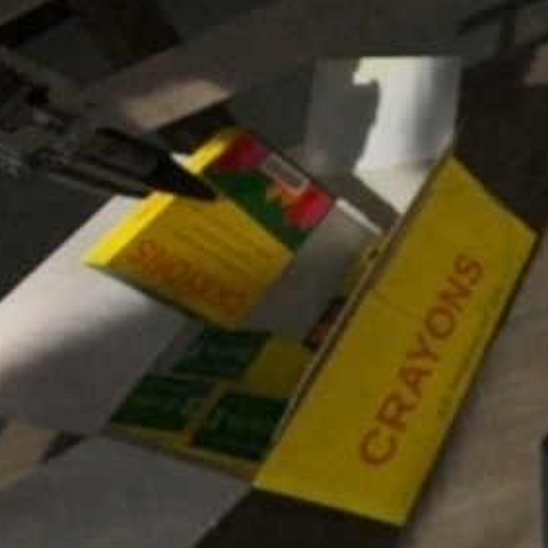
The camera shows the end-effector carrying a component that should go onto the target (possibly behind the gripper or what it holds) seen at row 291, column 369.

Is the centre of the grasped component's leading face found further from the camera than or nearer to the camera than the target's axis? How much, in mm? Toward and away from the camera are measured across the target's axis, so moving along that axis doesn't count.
Hard to tell from this view: somewhere between 14.0 mm nearer and 3.0 mm nearer. A closer look or another angle would help.

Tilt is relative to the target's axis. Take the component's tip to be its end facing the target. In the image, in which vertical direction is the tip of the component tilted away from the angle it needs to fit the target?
Down

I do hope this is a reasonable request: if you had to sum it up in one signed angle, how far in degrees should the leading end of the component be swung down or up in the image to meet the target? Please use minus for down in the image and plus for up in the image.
+4°

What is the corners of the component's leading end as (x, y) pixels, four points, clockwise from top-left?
(314,198), (341,196), (232,330), (203,328)

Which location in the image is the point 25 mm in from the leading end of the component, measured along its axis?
(243,233)

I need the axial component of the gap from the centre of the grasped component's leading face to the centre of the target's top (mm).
68.6

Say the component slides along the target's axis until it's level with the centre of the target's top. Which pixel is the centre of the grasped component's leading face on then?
(362,307)

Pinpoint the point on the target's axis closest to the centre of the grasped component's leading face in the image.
(286,241)

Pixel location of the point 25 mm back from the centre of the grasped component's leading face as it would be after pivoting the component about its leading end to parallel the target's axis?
(240,236)
